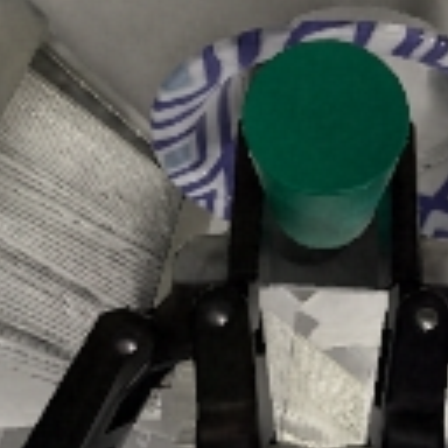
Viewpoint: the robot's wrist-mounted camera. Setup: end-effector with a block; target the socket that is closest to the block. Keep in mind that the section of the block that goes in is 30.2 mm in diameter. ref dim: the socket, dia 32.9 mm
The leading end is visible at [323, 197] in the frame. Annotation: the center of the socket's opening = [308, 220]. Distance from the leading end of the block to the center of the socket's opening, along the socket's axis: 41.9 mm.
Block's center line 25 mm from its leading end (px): [324, 171]
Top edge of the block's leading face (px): [323, 146]
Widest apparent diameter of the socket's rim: 91 px
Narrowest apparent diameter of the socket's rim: 88 px
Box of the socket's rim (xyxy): [262, 176, 354, 265]
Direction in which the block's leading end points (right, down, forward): [-0.02, 0.21, 0.98]
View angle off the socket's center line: 12°
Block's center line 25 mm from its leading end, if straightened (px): [326, 170]
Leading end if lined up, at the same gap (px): [309, 188]
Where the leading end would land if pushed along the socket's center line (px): [318, 226]

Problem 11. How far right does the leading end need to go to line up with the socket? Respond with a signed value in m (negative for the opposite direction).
-0.0037

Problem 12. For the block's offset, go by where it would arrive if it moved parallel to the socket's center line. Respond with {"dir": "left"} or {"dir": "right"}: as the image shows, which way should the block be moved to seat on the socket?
{"dir": "left"}

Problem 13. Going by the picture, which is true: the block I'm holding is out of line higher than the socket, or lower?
lower
